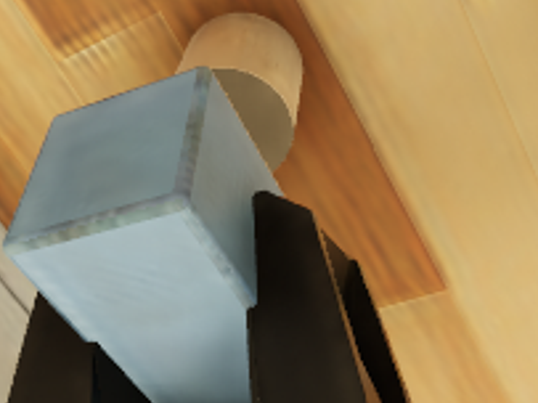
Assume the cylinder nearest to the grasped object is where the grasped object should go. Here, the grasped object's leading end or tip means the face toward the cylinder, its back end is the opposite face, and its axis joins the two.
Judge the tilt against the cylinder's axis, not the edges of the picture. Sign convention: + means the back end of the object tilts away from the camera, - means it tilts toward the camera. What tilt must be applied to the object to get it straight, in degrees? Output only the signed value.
-8.3
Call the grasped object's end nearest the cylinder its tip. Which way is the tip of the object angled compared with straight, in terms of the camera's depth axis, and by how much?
Toward the camera, 8.3°
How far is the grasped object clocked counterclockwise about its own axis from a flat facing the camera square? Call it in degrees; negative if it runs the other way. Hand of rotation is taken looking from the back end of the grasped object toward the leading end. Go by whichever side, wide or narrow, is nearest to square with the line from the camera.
32.0
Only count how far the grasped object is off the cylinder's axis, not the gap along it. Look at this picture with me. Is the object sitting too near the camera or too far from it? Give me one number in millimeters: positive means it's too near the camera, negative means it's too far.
+2.5 mm
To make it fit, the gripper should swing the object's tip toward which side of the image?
Right
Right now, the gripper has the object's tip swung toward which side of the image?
Left
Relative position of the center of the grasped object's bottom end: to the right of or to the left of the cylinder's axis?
Right
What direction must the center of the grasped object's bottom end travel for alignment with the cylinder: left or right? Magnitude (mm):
2.3 mm left
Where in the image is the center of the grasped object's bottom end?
(213, 218)
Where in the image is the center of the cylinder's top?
(225, 129)
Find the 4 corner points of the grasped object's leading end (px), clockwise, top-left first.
(50, 113), (208, 57), (352, 308), (217, 334)
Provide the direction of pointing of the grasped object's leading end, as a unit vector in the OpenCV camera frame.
[0.14, -0.66, 0.74]
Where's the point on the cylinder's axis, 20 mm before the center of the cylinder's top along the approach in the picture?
(210, 183)
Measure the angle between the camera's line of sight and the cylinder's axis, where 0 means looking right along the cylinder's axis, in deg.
31.7
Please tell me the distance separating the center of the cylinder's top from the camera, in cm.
16.5 cm
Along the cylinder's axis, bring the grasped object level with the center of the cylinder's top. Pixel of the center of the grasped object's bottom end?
(239, 122)
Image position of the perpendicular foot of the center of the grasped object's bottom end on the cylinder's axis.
(197, 226)
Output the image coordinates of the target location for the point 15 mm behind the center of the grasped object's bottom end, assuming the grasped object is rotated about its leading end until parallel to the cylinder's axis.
(198, 276)
